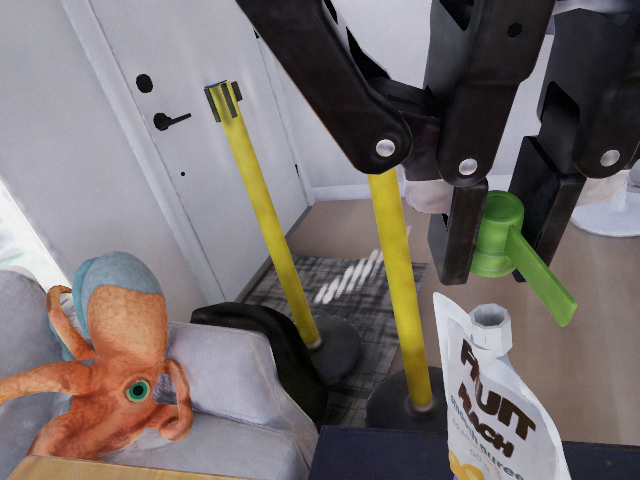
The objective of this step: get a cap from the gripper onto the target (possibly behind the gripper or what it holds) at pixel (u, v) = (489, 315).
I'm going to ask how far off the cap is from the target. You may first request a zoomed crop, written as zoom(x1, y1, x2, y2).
zoom(380, 160, 600, 380)
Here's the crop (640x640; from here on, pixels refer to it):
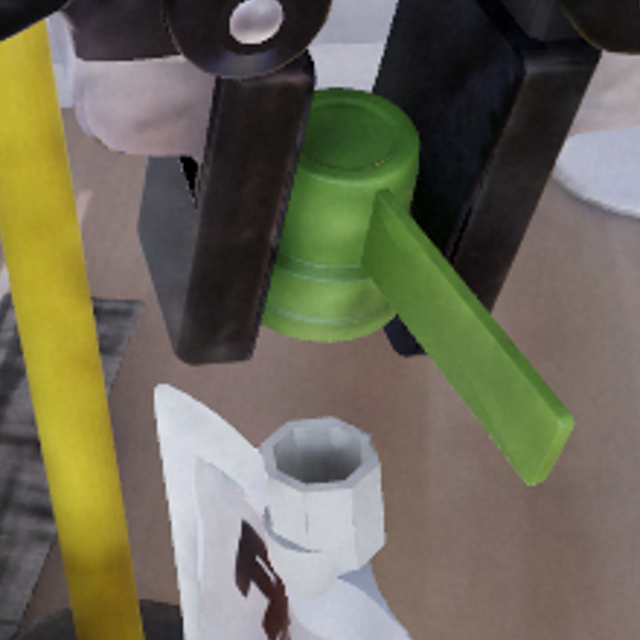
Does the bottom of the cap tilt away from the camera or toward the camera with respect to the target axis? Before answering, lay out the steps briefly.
If it were straight, the cap would be seen about 55° from end-on
It's seen about 41° from end-on
Its upper end leans 55 - 41 = 14° toward the camera, so its bottom points away from the camera
Answer: Away
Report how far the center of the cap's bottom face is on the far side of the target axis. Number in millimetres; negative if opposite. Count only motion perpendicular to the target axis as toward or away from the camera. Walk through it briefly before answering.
Bottom at [312, 273], target at [318, 453]
Gap along the axis ≈ 23.2 mm
Pushed straight on, it lands at [328, 445]
Its miss has a component of 8.1 px away from the camera
Scale that way ≈ 6.16 px/mm
Offset = 8.1 / 6.16 = 1.3 mm
Answer: 1.3
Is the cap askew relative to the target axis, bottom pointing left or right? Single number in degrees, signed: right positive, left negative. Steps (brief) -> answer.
Bottom at [312, 273]
20 mm back along its center line: [342, 131]
If it were straight, that would be at [297, 100]
The difference has a component of 41.3 px right
At about 11.53 px/mm, that's 41.3 / 11.53 = 3.6 mm
Its upper end leans asin(3.6 / 20) = 10° that way, so its bottom points left
Answer: -10
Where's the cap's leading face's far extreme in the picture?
[311, 208]
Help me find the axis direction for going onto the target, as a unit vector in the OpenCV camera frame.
[0.25, 0.83, 0.49]
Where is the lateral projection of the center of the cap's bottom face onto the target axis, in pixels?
[302, 281]
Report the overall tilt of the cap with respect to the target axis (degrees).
18°
